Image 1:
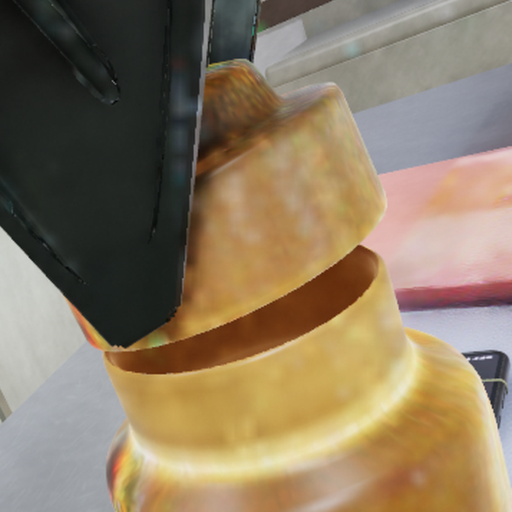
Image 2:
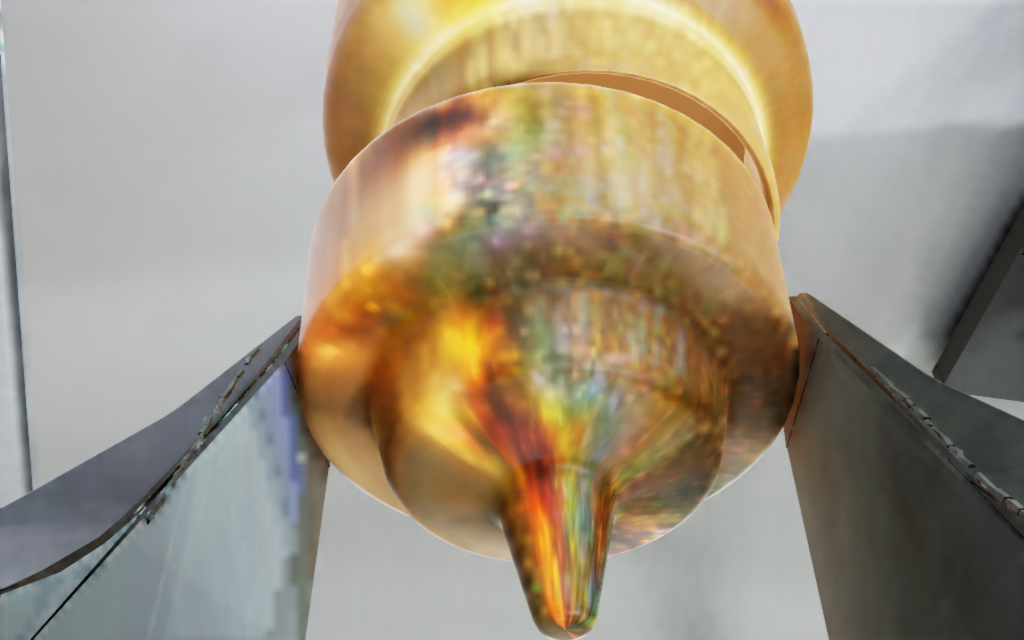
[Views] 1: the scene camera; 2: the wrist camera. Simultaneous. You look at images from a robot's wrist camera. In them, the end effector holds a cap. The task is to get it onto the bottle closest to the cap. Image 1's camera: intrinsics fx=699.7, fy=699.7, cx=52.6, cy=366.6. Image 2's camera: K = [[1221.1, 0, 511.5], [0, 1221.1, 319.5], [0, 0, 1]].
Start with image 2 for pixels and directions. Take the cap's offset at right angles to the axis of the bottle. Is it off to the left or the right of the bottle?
left
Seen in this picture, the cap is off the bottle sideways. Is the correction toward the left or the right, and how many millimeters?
Toward the right, 5.0 mm
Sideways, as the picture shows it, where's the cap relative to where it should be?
Too far left
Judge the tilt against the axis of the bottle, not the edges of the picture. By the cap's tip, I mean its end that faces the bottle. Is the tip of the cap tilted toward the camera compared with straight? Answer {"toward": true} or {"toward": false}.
{"toward": true}
